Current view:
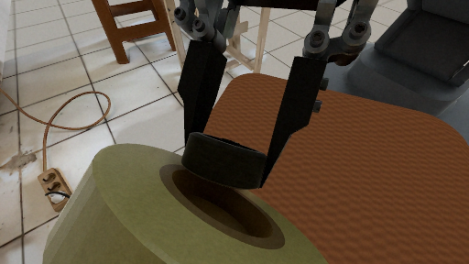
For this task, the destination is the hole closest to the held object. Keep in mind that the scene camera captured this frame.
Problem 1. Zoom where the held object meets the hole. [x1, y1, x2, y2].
[120, 74, 310, 264]
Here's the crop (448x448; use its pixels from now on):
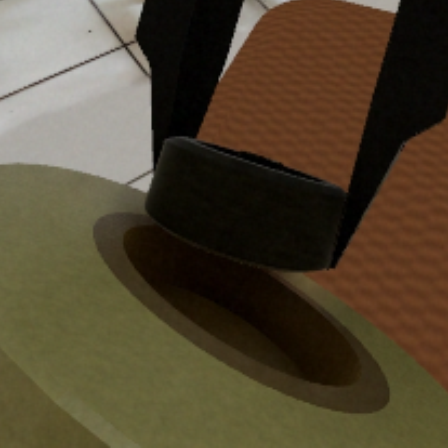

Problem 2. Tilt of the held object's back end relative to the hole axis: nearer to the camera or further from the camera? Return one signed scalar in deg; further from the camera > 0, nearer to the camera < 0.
-3

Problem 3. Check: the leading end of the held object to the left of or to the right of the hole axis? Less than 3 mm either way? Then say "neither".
Left

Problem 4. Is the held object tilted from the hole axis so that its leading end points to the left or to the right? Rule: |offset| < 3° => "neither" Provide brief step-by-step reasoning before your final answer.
Leading end at (235, 241)
10 mm back along its center line: (249, 197)
If it were straight, that would be at (258, 200)
The difference has a component of 9.2 px to the left
At about 4.67 px/mm, that's 9.2 / 4.67 = 2.0 mm
Its back end leans asin(2.0 / 10) = 12° that way, so its leading end points to the right
=> Right

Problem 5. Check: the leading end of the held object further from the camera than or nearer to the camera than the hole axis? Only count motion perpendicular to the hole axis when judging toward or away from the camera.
Further

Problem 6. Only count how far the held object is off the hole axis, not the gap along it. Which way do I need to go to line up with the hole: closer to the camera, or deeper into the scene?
Closer to the camera.

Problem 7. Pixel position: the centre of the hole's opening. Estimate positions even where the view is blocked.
(243, 292)

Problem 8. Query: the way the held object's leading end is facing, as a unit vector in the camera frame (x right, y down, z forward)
[-0.30, 0.95, -0.02]

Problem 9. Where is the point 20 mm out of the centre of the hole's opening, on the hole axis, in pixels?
(299, 191)

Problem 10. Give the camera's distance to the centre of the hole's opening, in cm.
8.1 cm

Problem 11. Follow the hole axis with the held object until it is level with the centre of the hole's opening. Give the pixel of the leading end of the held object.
(227, 256)
